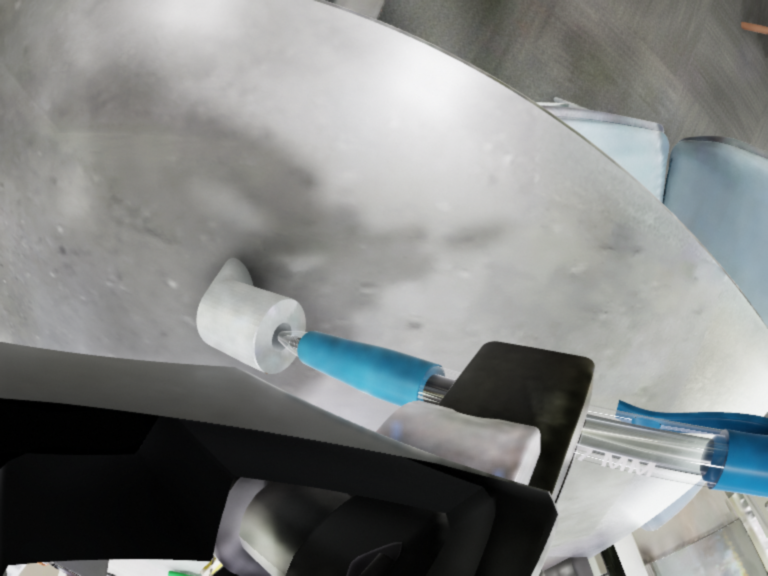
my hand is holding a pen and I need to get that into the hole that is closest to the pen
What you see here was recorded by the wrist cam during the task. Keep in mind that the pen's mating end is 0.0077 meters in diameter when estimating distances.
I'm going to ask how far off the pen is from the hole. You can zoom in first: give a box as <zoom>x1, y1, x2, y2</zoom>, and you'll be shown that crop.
<zoom>220, 290, 390, 460</zoom>
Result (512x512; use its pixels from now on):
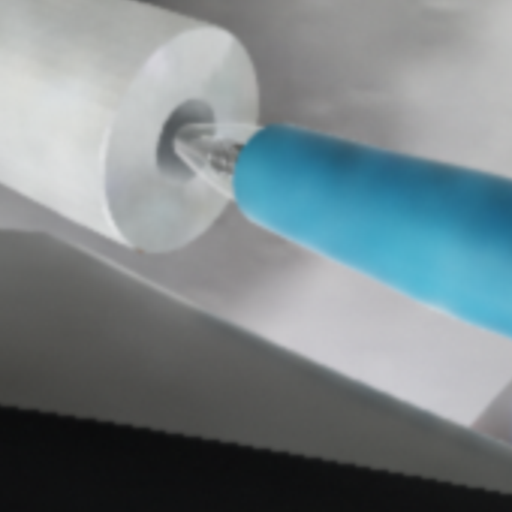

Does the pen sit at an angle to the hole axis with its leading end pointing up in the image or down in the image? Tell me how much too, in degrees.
0°

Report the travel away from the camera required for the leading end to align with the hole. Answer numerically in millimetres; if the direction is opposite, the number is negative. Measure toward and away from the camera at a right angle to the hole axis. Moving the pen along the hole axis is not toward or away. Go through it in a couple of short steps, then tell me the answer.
Leading end at (187, 140), hole at (186, 142)
Gap along the axis ≈ 2.0 mm
Pushed straight in, it lands at (172, 135)
Its miss has a component of 15.7 px towards the camera
Scale that way ≈ 5.7 px/mm
Offset = 15.7 / 5.7 = 2.8 mm
Answer: 2.8

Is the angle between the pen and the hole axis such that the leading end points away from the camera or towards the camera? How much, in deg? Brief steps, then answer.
If it were straight, the pen would be seen about 54° from end-on
It's seen about 37° from end-on
Its tail end leans 54 - 37 = 17° towards the camera, so its leading end points away from the camera
Answer: away, 17°

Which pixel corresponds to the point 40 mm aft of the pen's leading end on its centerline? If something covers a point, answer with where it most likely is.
(482, 248)

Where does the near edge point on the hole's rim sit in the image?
(160, 131)

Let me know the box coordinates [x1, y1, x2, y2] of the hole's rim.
[156, 98, 215, 185]

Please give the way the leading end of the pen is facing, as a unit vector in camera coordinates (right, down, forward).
[-0.76, -0.12, 0.64]

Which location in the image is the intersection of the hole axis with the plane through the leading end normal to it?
(201, 147)
